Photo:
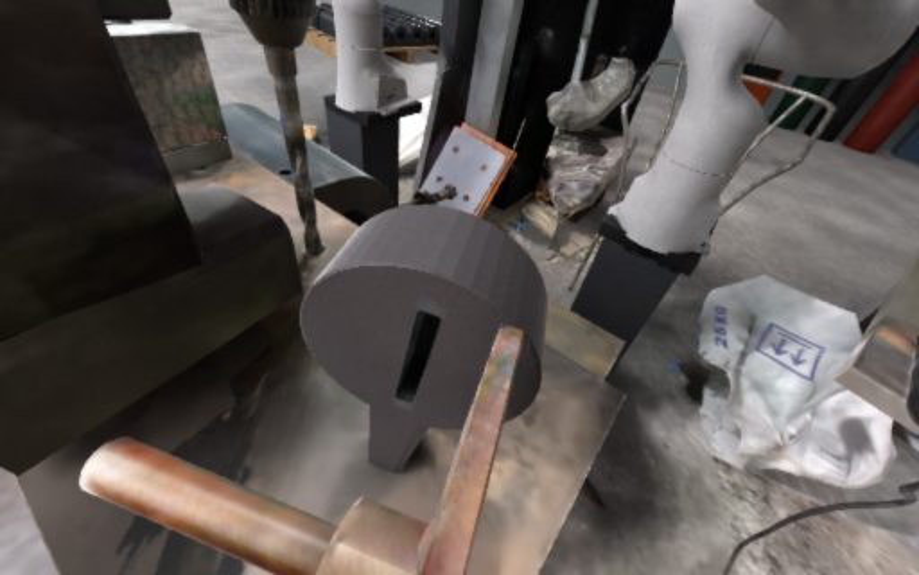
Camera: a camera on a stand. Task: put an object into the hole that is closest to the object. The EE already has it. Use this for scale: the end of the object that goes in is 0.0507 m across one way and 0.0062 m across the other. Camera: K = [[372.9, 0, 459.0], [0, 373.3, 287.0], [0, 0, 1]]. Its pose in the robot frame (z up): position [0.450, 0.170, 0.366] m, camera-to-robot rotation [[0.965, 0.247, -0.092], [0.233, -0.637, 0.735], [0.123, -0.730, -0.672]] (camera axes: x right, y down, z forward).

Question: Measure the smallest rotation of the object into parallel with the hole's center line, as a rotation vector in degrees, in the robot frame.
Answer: [1, 0, 3]

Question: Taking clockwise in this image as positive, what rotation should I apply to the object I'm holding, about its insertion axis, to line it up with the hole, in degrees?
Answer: +5.3°

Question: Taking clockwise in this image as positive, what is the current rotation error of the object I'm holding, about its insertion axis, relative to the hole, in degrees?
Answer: -5.3°

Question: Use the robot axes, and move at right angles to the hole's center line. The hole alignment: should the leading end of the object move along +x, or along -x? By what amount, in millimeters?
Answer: 25.1 mm -x

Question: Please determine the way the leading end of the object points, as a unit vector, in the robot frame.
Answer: [0.06, 1.00, -0.02]

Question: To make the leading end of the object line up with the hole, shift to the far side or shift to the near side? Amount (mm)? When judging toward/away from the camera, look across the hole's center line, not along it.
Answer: 16.5 mm to the far side

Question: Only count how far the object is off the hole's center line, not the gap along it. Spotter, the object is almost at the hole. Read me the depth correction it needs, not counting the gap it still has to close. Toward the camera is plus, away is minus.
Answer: -16.5 mm

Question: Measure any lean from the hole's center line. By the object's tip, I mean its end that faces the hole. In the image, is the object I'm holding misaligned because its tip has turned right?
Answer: Yes

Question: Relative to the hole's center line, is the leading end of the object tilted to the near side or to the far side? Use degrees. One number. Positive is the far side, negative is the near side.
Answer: 1.0

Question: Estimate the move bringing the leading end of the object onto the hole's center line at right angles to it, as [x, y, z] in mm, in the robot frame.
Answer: [-25.1, 0.0, -14.8]

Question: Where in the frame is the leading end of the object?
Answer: (490, 383)

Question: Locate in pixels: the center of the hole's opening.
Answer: (415, 363)

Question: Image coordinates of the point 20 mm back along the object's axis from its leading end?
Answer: (472, 449)

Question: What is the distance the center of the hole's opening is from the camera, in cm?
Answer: 12.8 cm

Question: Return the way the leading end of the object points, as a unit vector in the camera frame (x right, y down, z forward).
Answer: [0.29, -0.60, 0.74]

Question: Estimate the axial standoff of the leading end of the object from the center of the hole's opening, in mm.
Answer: 9.9

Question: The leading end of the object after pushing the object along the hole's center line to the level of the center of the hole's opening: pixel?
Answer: (496, 356)

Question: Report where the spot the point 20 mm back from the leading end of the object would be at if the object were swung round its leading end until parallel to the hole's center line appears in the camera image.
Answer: (476, 451)
